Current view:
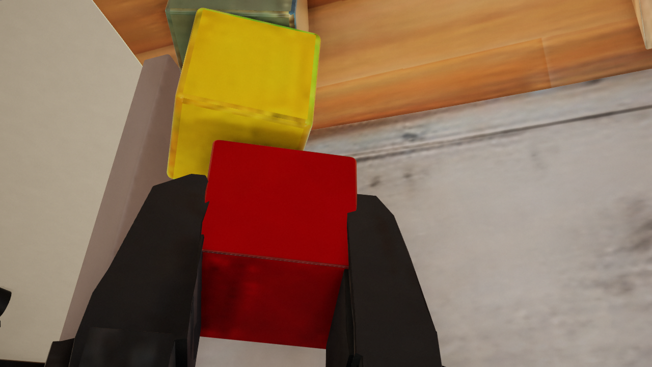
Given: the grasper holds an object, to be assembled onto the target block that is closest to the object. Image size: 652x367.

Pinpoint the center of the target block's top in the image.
[235, 154]
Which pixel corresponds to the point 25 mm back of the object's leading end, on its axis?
[270, 287]
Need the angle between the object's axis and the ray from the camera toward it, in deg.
47 deg
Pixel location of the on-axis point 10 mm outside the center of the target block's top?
[228, 191]
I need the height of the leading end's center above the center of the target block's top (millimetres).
7.5 mm
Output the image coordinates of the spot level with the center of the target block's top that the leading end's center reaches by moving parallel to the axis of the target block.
[281, 166]
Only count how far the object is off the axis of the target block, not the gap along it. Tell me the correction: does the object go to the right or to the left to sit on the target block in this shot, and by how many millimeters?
To the left, 10.4 millimeters
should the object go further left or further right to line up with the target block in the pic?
further left
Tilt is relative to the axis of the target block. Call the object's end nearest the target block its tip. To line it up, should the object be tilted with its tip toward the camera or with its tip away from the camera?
Tilt it 7° with its tip toward the camera.
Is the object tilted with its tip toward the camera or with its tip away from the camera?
It's tilted 7° with its tip away from the camera.
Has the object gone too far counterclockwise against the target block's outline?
Yes
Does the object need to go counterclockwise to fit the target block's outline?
No
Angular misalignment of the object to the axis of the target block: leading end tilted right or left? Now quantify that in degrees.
Left, 2 deg
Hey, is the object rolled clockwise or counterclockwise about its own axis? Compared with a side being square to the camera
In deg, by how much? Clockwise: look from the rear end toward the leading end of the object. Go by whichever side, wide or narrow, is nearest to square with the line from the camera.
Clockwise, 4 deg
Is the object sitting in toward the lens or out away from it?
out
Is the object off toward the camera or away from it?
away
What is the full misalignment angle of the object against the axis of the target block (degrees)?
7 deg
